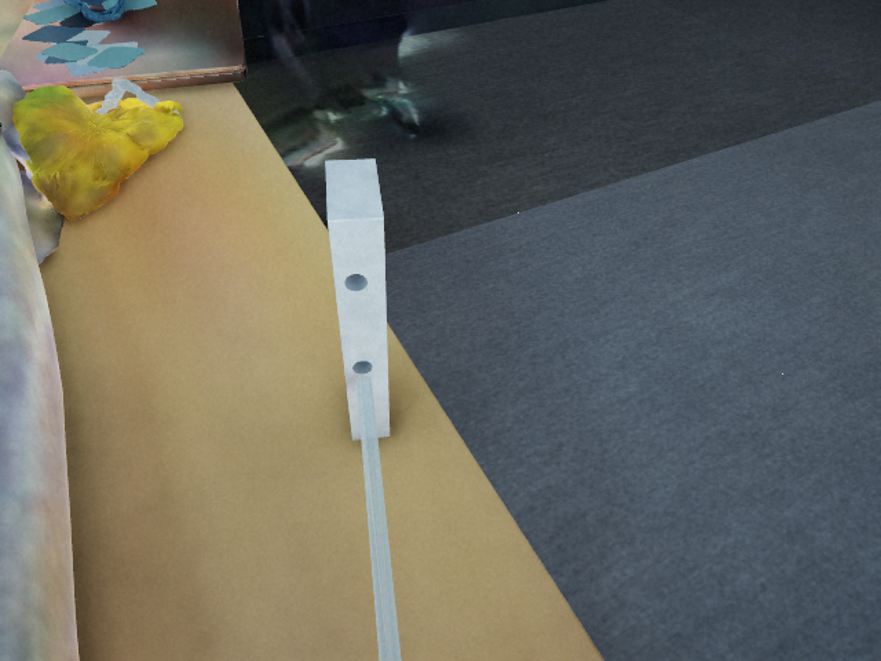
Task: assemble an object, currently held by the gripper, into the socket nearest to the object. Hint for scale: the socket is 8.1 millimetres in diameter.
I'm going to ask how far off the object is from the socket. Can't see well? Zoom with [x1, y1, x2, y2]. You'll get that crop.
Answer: [310, 330, 450, 470]
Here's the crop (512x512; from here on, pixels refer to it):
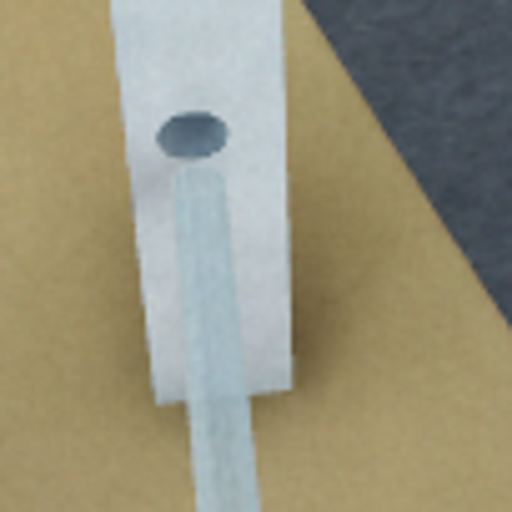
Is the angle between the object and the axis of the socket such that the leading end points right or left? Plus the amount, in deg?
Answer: left, 1°
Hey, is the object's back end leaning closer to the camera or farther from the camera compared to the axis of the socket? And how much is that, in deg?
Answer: closer, 1°
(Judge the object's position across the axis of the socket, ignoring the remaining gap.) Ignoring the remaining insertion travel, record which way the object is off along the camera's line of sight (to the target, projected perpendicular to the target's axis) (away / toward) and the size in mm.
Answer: Away, 3.6 mm
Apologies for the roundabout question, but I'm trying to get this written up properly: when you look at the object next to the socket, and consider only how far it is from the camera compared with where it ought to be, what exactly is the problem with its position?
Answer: It's too far from the camera
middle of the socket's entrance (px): (192, 136)
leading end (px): (197, 181)
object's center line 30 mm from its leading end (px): (218, 407)
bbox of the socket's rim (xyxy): [156, 112, 229, 160]
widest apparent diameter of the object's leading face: 55 px
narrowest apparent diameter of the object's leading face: 36 px
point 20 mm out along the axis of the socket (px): (204, 282)
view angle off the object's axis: 50°
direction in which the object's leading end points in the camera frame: [-0.16, -0.70, 0.69]
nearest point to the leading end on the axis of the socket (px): (194, 161)
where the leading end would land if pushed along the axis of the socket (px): (195, 157)
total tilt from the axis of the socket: 1°
